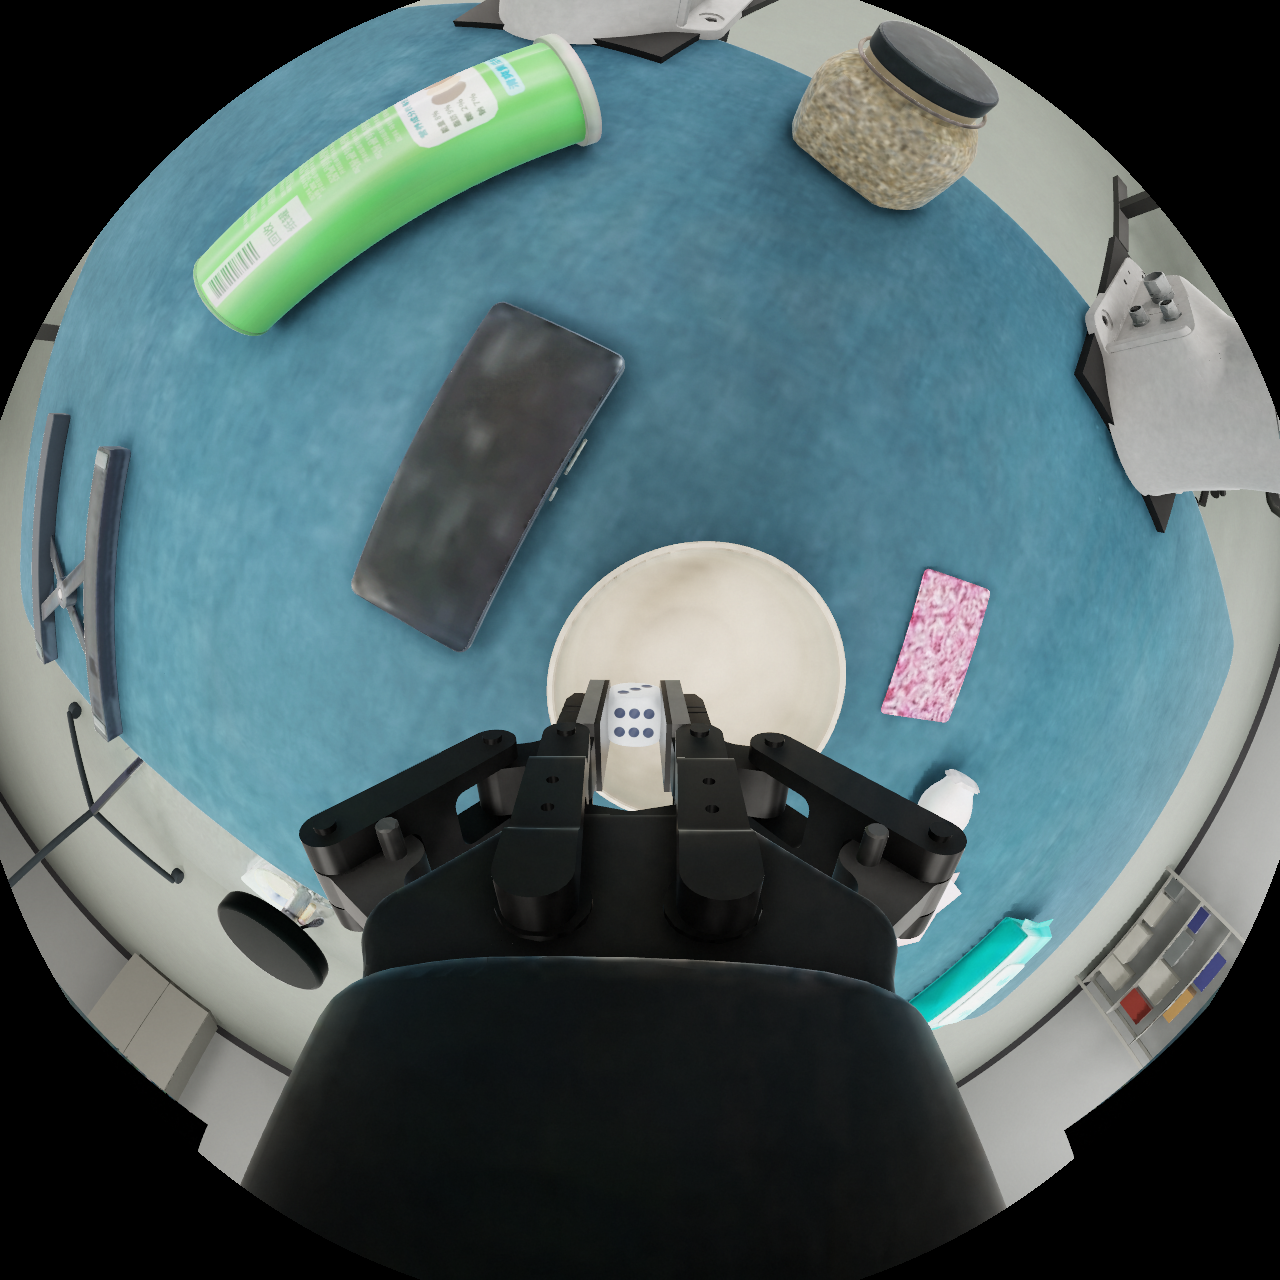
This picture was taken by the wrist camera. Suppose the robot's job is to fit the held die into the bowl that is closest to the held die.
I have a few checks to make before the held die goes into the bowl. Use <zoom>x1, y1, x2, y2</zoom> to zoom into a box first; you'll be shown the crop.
<zoom>350, 370, 1000, 1020</zoom>
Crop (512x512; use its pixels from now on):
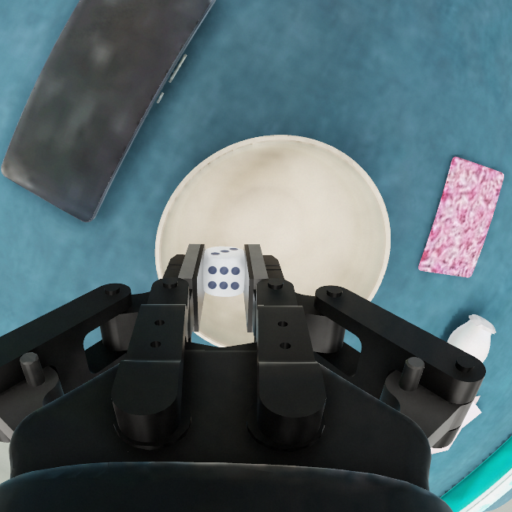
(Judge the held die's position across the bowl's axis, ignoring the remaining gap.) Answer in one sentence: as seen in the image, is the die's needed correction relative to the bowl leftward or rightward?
Its needed correction is rightward.
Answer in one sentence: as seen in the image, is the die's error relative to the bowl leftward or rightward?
Its error is leftward.
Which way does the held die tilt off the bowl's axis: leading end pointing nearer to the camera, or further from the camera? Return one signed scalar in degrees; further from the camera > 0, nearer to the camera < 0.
5
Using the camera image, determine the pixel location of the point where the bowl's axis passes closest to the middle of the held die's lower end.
[279, 263]
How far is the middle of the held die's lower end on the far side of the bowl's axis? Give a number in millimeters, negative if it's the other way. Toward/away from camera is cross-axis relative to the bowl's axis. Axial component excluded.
-5.9
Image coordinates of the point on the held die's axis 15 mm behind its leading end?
[224, 275]
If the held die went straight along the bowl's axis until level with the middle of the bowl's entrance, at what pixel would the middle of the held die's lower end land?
[223, 260]
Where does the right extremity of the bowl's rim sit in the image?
[386, 233]
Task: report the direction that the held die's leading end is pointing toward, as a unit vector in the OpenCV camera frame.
[-0.02, -0.19, 0.98]
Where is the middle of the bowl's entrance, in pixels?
[278, 259]
